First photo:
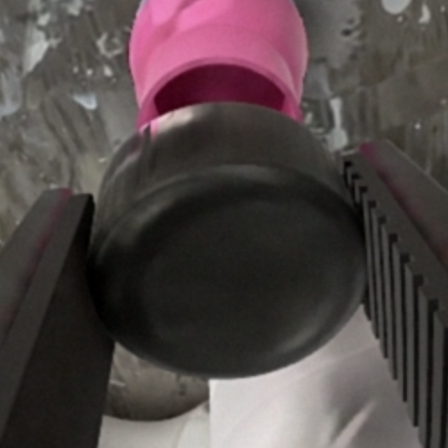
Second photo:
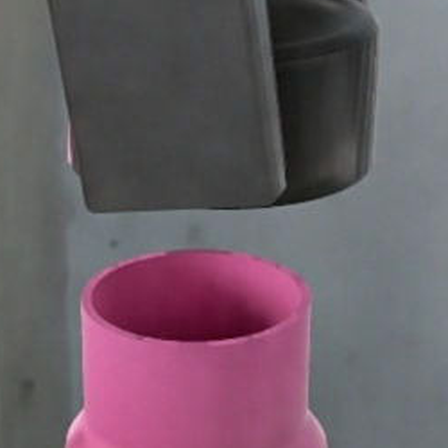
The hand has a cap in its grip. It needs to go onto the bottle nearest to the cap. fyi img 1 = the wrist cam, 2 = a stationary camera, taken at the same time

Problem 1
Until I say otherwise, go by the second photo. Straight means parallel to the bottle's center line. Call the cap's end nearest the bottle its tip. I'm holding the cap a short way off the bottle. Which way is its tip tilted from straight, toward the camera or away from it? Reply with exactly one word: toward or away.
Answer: toward
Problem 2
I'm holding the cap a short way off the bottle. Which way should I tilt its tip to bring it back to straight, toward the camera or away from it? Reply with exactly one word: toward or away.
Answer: away
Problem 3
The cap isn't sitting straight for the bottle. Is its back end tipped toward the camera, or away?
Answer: Away
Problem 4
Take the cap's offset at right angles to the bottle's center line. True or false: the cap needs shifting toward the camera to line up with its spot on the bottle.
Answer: False
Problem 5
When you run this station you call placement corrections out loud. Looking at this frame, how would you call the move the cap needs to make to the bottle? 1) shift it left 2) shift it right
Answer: 1
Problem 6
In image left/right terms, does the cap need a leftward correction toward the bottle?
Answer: Yes
